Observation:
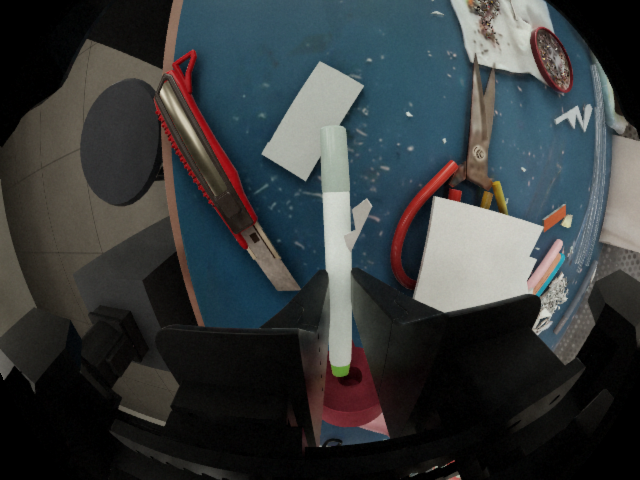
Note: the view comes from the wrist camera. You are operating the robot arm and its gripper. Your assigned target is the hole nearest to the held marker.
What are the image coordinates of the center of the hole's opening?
(349, 375)
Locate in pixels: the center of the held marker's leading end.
(340, 372)
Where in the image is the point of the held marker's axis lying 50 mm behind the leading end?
(339, 294)
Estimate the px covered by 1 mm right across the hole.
1.8
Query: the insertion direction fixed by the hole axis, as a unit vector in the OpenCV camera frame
[0.06, 0.93, 0.35]
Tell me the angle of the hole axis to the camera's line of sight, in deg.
37 degrees
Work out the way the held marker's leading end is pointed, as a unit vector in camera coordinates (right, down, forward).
[0.05, 0.97, 0.22]
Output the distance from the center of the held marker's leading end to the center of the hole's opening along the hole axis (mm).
4.2 mm
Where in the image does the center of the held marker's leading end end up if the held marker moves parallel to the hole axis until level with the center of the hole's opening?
(340, 376)
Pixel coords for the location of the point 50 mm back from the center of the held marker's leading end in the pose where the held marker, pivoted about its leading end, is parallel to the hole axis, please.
(339, 302)
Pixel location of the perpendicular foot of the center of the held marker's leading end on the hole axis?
(349, 371)
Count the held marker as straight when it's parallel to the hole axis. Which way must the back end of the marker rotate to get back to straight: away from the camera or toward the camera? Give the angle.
Toward the camera, 8°
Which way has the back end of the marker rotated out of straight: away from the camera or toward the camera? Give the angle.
Away from the camera, 8°
